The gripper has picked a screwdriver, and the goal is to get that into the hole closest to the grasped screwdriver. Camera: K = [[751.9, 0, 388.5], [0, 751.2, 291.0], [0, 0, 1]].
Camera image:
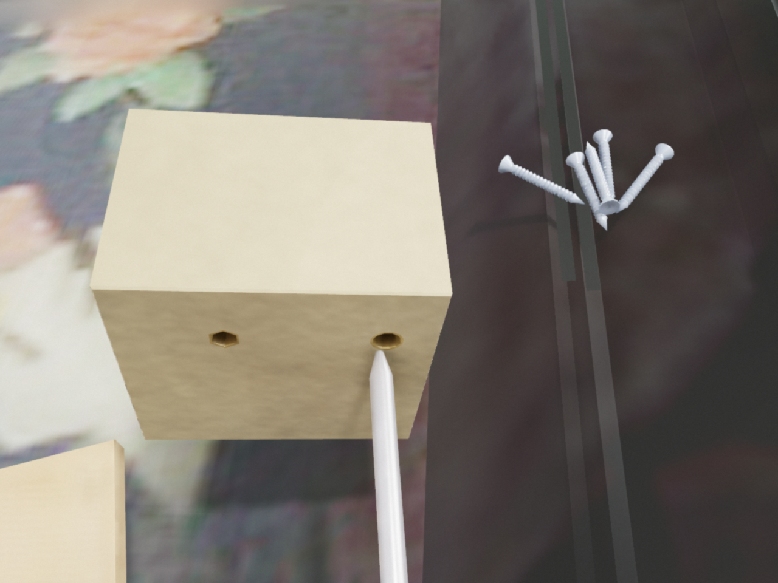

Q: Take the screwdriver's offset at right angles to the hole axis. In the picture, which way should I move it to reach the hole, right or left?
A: right
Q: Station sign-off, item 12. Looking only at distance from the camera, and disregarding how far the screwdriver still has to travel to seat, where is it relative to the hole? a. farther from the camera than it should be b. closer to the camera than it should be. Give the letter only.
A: a
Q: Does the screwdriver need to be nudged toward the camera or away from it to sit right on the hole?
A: Toward it
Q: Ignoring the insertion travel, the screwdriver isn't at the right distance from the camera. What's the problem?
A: It's too far from the camera.
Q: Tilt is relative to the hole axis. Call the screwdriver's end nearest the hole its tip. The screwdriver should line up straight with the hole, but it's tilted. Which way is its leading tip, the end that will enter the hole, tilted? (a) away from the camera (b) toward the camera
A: b
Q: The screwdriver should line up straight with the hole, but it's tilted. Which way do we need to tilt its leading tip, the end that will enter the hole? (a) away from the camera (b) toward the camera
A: a
